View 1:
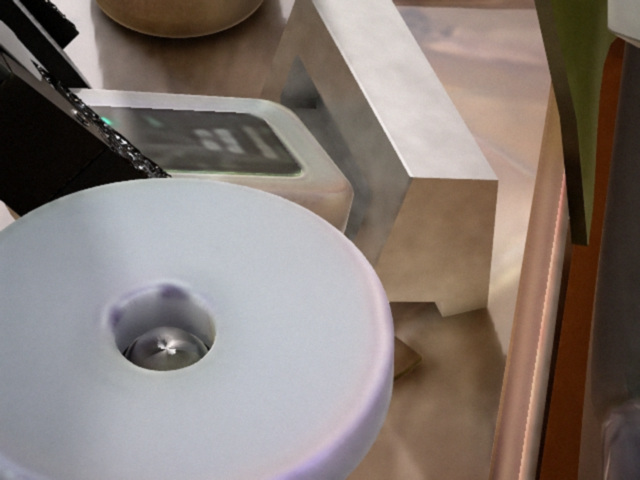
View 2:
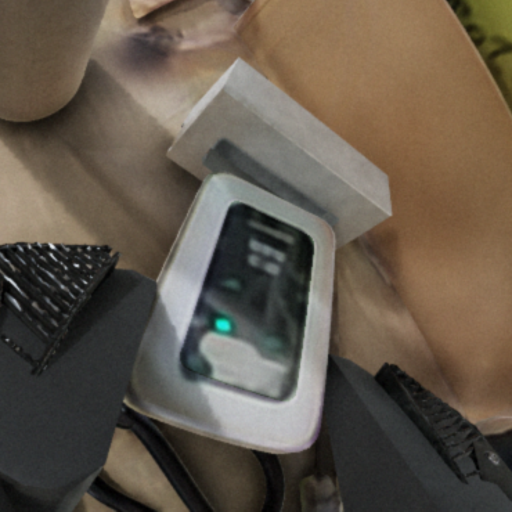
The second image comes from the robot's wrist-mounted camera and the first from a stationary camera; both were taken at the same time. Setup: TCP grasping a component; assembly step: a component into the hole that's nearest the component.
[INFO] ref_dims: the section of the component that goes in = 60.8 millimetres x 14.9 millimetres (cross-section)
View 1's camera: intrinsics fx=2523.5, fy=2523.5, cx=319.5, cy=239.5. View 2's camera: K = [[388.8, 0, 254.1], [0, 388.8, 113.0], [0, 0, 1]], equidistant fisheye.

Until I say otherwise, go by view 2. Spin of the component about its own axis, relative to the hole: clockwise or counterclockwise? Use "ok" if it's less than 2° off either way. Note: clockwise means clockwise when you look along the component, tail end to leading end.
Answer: Counterclockwise
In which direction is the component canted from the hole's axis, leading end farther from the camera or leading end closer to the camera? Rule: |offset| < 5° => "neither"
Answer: neither
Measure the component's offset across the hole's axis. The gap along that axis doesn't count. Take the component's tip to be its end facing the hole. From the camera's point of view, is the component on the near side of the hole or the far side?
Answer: The far side.
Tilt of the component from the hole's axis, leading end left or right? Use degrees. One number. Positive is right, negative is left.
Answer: 0
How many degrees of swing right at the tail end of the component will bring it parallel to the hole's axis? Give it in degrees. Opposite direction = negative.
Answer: 0
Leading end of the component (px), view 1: (320, 168)
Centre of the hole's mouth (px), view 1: (323, 146)
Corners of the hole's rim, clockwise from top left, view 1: (296, 51), (373, 194), (352, 246), (277, 102)
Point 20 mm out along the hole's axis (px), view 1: (259, 144)
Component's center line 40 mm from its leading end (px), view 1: (189, 163)
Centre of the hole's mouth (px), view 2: (272, 192)
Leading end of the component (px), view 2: (269, 203)
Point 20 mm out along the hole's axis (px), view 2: (264, 228)
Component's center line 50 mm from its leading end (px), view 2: (245, 304)
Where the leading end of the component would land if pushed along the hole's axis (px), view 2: (270, 203)
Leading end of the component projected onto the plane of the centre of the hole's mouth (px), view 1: (321, 168)
